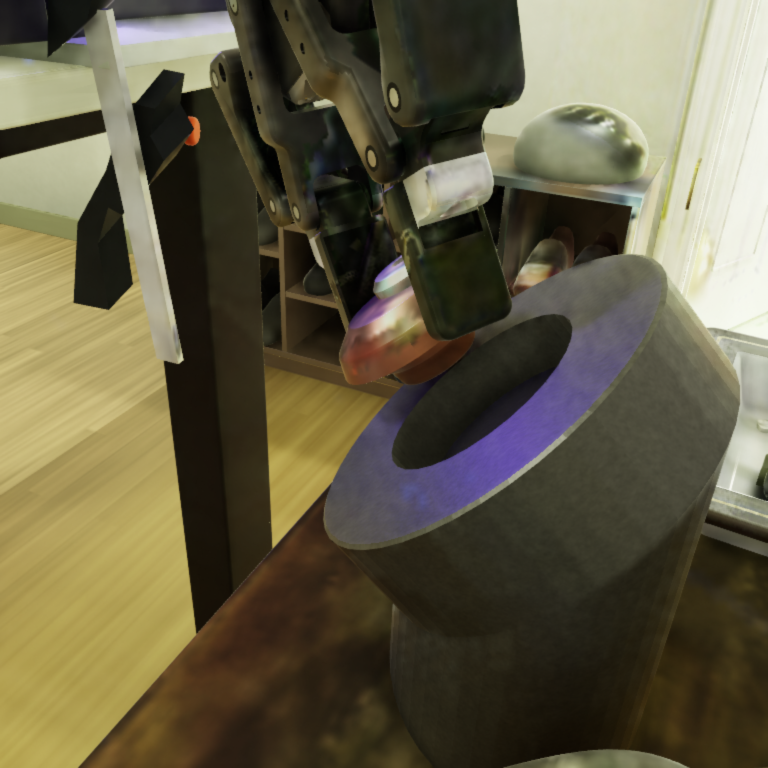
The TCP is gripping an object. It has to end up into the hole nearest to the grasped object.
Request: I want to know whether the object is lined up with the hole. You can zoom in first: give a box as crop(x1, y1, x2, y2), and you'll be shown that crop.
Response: crop(290, 250, 650, 610)
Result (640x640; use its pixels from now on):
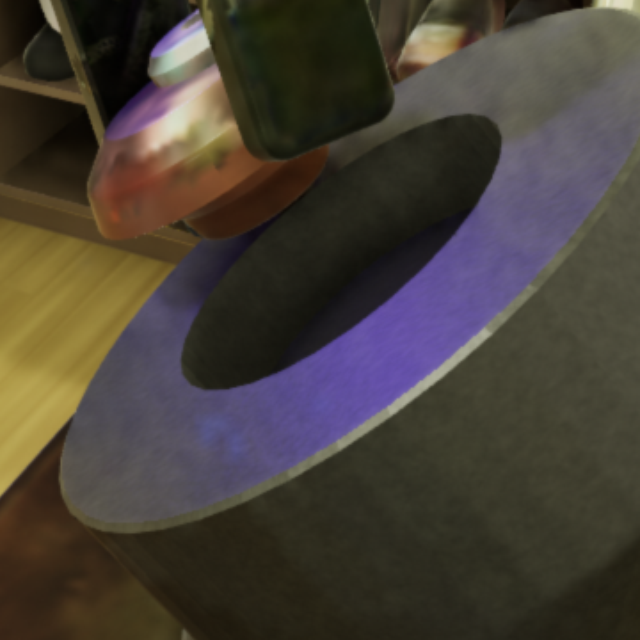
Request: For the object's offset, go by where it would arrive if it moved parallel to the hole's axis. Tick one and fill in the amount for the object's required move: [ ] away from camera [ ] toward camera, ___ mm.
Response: Toward camera, 32.5 mm
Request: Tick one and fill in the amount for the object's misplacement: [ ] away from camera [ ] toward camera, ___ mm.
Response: Away from camera, 32.5 mm
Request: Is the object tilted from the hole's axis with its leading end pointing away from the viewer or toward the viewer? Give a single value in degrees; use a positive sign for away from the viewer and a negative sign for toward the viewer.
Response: 2
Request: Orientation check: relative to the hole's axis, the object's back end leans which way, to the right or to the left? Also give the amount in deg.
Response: right, 4 degrees
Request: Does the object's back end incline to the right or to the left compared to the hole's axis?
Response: right
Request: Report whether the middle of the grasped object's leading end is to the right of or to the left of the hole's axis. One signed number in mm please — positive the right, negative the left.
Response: -2.3
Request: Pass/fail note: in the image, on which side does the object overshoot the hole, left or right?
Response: Left
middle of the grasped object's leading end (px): (267, 194)
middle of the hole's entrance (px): (333, 246)
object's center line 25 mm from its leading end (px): (173, 65)
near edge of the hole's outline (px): (383, 304)
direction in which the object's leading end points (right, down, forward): [0.58, 0.76, 0.29]
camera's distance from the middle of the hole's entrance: 17.9 cm
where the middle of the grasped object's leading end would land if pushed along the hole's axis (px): (276, 204)
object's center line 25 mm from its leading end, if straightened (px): (163, 72)
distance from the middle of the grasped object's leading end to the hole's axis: 32.5 mm
